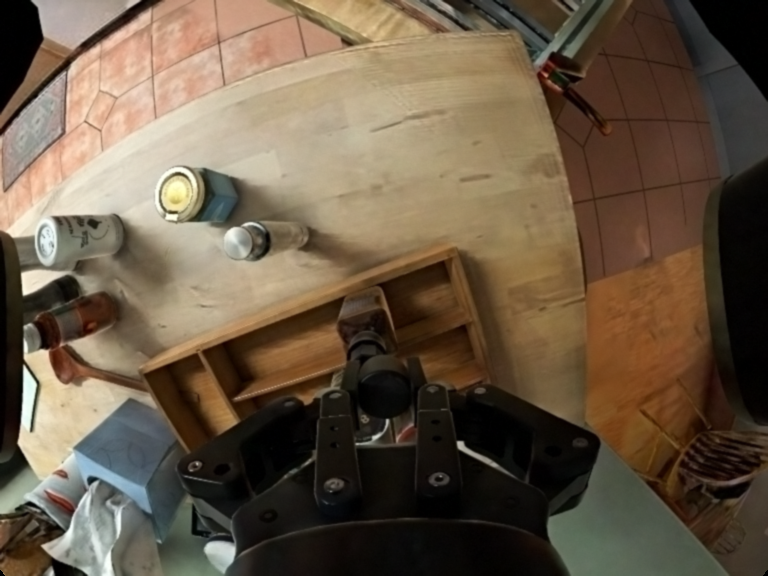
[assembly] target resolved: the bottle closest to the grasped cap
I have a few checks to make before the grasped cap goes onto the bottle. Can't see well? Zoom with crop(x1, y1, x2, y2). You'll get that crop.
crop(310, 320, 440, 450)
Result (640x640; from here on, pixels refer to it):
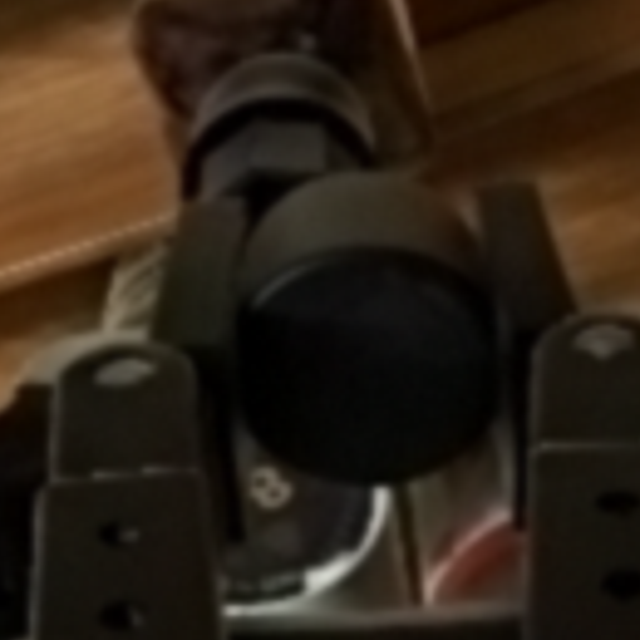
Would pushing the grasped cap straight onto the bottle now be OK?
Not yet. Move the grasped cap 9 mm left and 4 mm away from the camera. Then push it straight on.
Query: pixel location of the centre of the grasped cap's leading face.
x=362, y=281
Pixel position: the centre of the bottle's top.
x=281, y=249
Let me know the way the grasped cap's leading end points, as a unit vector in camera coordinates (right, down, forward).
[-0.03, -0.18, 0.98]
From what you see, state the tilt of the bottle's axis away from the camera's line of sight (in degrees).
25°
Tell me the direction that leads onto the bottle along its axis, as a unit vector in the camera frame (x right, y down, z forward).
[-0.04, -0.19, 0.98]
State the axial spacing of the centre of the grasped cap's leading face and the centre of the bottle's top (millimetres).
17 mm
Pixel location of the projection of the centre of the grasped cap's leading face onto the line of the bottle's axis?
x=280, y=316
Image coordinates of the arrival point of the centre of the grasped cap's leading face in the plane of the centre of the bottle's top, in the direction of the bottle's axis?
x=356, y=216
